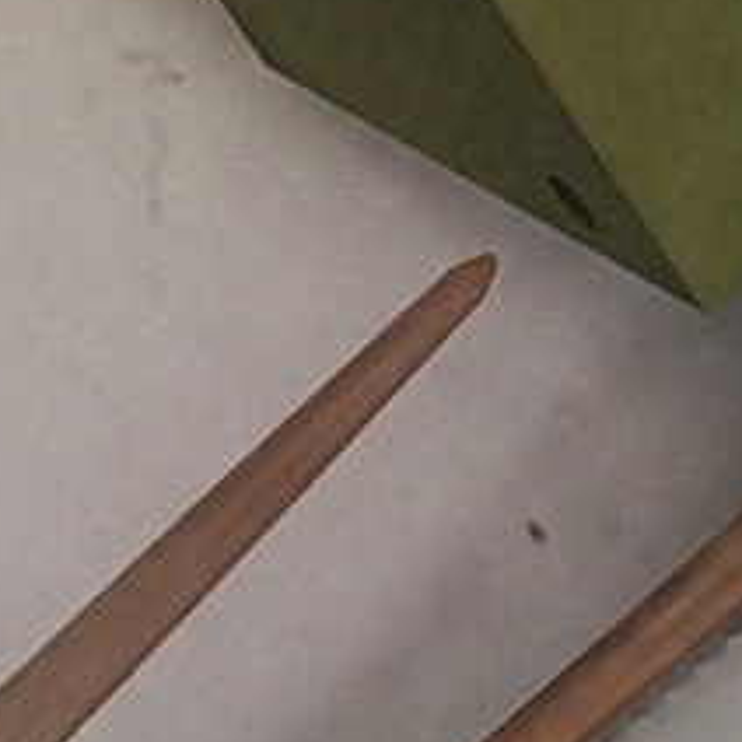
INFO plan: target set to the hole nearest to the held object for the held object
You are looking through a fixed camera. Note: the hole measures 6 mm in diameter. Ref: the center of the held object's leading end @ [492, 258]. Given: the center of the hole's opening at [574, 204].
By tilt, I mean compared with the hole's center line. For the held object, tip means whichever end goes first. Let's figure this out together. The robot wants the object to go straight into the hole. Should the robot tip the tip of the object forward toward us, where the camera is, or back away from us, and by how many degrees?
Forward toward us, 12 degrees.

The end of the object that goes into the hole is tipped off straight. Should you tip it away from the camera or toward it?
toward

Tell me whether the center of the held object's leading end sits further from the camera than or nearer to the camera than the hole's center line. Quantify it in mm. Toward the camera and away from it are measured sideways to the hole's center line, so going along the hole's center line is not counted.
2 mm nearer

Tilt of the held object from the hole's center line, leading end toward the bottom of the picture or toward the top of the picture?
Up
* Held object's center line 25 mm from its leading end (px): [283, 466]
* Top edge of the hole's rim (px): [549, 175]
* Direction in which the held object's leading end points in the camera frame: [0.68, -0.64, 0.36]
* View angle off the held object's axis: 67 degrees
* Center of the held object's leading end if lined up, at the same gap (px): [496, 270]
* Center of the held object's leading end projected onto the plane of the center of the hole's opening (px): [570, 191]
